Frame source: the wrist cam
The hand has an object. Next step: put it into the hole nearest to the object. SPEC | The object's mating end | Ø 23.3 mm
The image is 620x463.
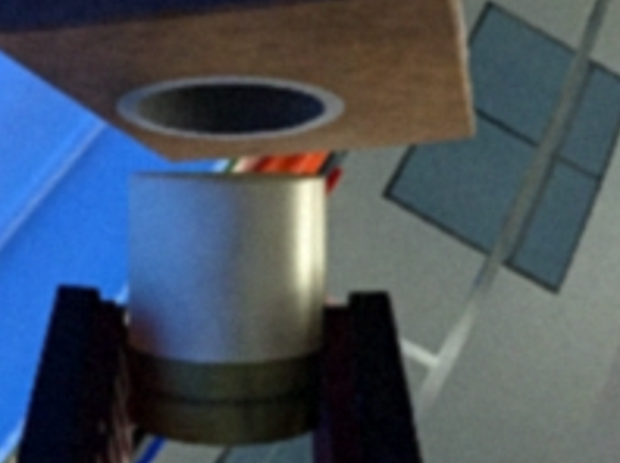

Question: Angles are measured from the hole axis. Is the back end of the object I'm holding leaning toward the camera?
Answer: No.
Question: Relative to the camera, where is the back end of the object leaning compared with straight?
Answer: Away from the camera
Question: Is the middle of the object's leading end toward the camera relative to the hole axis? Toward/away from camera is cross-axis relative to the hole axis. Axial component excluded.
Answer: Yes
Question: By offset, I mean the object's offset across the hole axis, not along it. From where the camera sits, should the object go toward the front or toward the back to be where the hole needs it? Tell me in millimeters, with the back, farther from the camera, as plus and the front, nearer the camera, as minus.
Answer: +6 mm
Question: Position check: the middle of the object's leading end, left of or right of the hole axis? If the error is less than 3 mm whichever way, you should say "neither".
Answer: neither
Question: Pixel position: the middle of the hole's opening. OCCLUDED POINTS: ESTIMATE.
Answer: (230, 111)
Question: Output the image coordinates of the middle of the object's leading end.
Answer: (227, 174)
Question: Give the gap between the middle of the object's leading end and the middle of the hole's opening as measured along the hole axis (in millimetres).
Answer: 10 mm
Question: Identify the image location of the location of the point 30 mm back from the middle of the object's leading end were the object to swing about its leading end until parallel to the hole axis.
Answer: (228, 427)
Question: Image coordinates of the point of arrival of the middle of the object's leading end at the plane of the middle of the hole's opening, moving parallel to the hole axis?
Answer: (226, 98)
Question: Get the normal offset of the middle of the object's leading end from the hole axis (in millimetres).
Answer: 6 mm
